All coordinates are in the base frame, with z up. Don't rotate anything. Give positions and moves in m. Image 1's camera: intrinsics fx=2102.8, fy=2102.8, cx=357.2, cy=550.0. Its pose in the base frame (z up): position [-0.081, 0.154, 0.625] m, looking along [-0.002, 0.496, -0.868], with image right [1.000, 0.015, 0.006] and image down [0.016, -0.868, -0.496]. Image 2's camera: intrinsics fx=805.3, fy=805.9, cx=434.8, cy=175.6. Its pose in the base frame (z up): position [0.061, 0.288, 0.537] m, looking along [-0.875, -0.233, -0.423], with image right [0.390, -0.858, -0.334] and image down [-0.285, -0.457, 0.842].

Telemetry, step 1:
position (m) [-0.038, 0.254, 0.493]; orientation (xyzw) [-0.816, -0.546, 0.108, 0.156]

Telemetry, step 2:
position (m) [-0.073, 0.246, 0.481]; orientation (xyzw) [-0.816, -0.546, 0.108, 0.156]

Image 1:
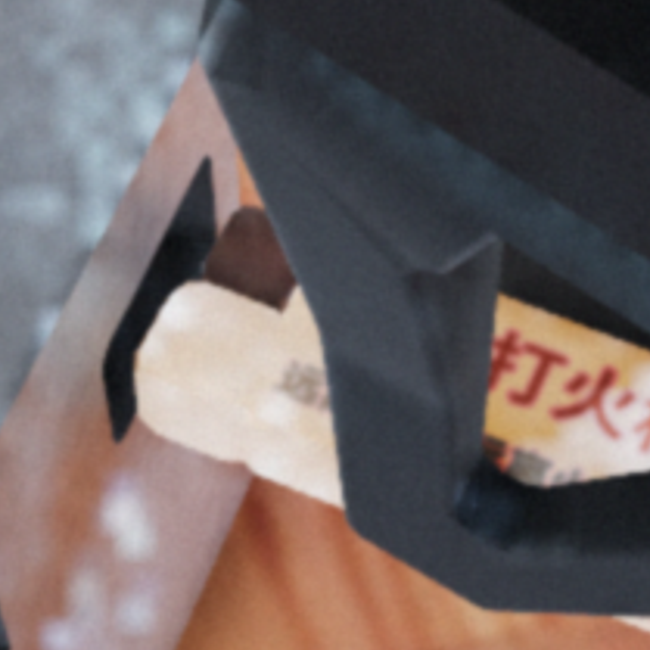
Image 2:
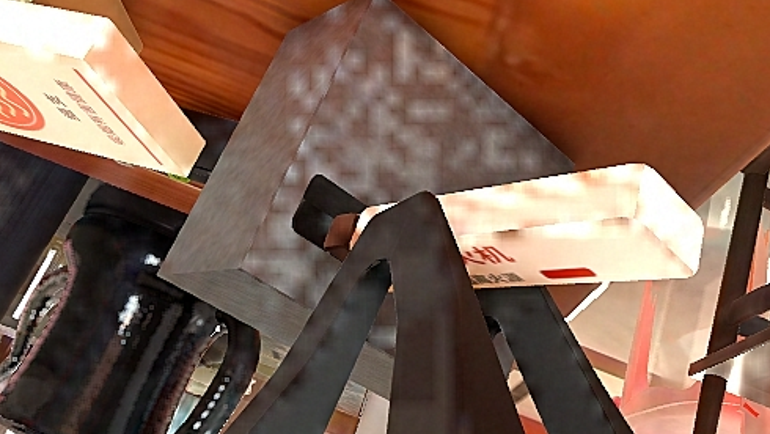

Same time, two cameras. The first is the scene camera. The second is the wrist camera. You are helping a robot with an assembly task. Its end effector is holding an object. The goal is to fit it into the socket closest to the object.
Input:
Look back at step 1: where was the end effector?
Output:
[-0.038, 0.254, 0.493]
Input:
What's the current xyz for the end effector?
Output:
[-0.073, 0.246, 0.481]
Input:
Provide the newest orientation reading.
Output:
[-0.816, -0.546, 0.108, 0.156]
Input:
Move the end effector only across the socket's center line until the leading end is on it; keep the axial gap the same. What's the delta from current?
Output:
[0.001, 0.003, -0.005]
